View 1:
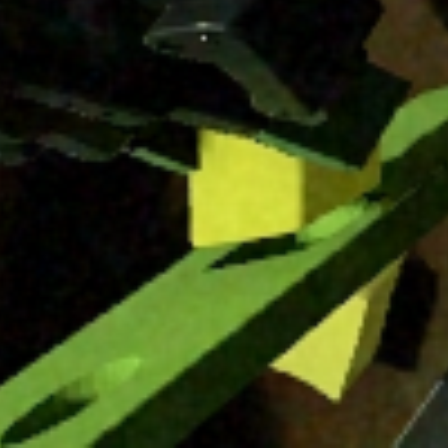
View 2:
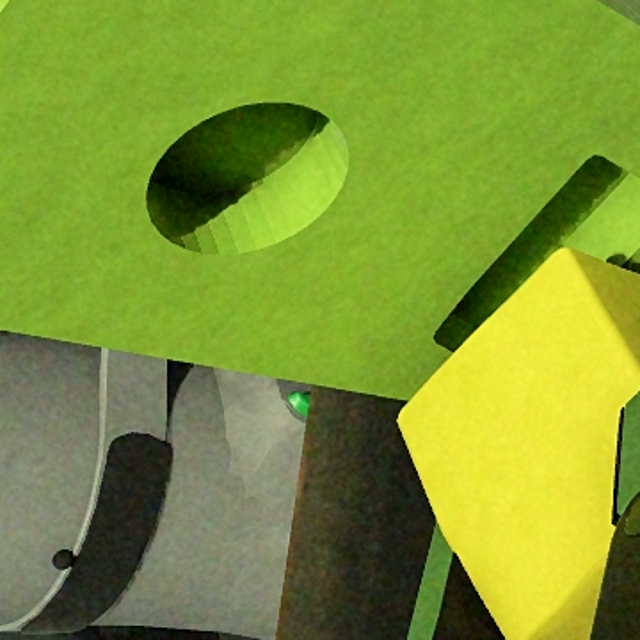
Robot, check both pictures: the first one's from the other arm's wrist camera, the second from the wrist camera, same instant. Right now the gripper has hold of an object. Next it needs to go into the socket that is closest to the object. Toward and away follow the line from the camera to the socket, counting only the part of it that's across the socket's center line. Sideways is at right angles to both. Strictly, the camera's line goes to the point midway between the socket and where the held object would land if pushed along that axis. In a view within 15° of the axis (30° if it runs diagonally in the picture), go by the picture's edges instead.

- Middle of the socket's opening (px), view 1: (301, 229)
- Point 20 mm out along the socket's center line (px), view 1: (288, 164)
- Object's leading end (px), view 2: (511, 347)
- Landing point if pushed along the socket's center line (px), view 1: (296, 243)
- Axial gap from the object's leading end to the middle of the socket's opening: 8.5 mm
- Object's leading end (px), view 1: (291, 215)
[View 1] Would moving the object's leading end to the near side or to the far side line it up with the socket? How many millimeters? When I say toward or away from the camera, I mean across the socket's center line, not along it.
Far side, 9.6 mm
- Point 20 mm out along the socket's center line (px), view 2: (616, 386)
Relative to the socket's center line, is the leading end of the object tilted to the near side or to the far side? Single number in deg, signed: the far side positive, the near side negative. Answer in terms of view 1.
-1
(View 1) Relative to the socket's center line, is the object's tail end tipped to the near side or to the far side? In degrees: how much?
Far side, 1°
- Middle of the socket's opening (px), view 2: (549, 274)
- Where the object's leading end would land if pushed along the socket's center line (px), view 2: (485, 300)
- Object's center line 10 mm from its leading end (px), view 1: (289, 180)
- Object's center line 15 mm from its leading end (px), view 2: (563, 441)
